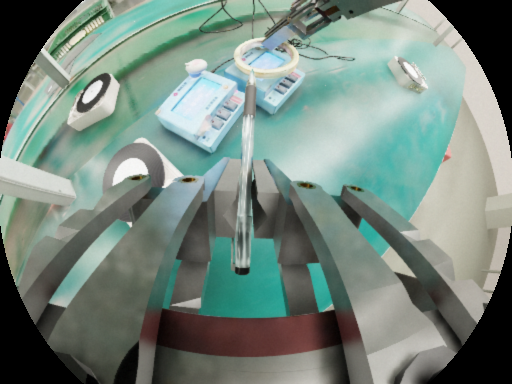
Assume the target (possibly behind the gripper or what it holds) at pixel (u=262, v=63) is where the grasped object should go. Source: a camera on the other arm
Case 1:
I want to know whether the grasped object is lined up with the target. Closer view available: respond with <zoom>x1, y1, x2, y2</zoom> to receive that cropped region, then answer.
<zoom>220, 0, 380, 160</zoom>
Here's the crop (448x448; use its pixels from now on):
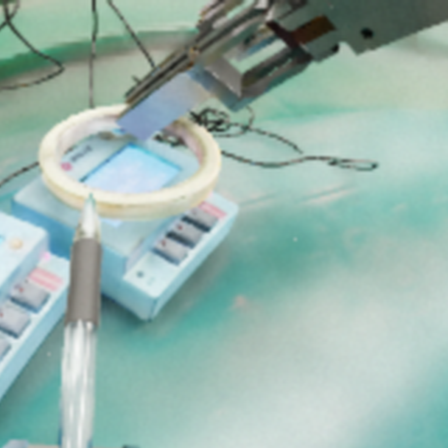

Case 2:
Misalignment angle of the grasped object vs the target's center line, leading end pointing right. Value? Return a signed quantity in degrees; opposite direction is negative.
7

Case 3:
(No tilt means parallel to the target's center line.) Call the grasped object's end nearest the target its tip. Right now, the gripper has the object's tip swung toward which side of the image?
Right

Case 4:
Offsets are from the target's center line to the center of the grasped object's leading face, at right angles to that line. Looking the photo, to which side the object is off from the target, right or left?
Right

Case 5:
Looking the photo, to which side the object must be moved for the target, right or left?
Left

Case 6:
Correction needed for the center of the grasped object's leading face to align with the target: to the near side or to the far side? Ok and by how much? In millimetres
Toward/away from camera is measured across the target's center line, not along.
Can't tell exactly from this view: probably between 3.0 mm to the near side and 8.0 mm to the far side. I'd look again from closer, or from another side.
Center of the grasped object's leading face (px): (129, 164)
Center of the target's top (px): (119, 178)
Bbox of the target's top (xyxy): [9, 121, 218, 257]
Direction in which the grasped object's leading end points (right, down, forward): [0.04, 0.15, 0.99]
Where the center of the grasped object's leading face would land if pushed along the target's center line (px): (126, 182)
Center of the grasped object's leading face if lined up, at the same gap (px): (122, 160)
